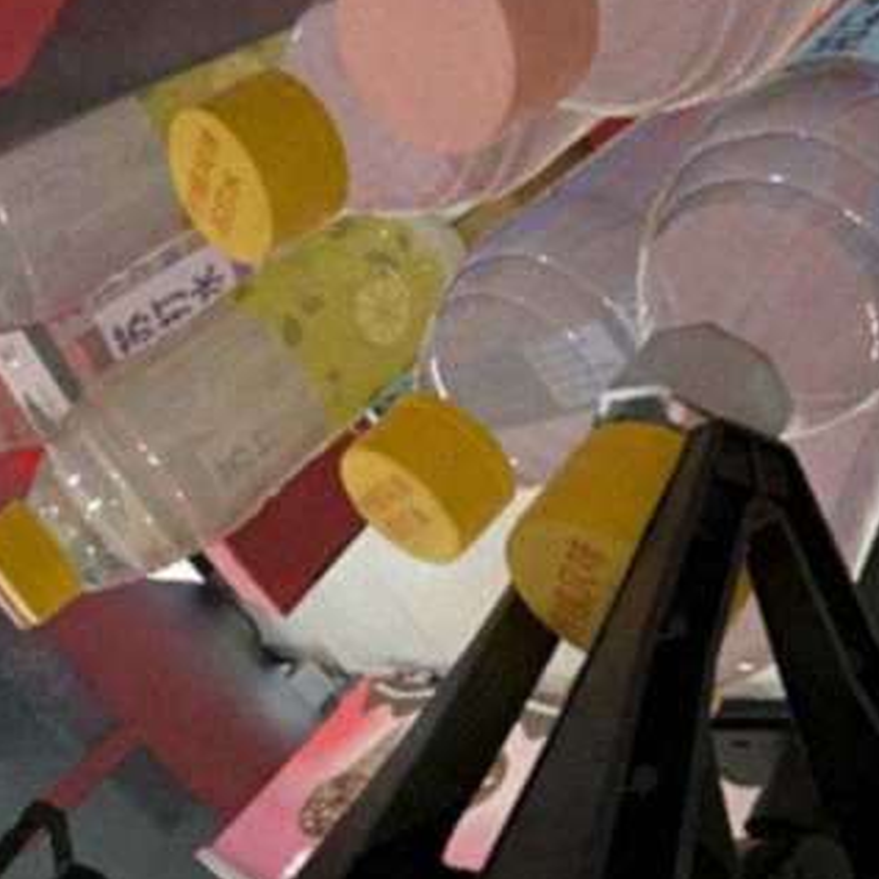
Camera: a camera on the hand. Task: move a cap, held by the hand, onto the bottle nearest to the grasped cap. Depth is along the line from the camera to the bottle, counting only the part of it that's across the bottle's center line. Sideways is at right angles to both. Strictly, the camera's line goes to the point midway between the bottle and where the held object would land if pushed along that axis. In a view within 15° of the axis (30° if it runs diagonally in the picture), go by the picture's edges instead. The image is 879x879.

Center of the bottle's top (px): (669, 457)
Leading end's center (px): (669, 511)
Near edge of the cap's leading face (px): (713, 449)
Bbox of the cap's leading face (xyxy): [571, 422, 776, 589]
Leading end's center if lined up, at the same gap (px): (651, 482)
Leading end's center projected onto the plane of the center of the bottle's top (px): (686, 486)

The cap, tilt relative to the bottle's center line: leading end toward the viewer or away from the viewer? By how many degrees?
Away, 1 degree

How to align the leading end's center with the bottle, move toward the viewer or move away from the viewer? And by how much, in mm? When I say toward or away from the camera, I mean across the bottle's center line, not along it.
Toward, 3.4 mm

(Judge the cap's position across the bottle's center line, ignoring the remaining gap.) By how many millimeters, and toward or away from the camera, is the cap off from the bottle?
3.4 mm away from the camera.
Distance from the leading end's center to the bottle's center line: 5.5 mm
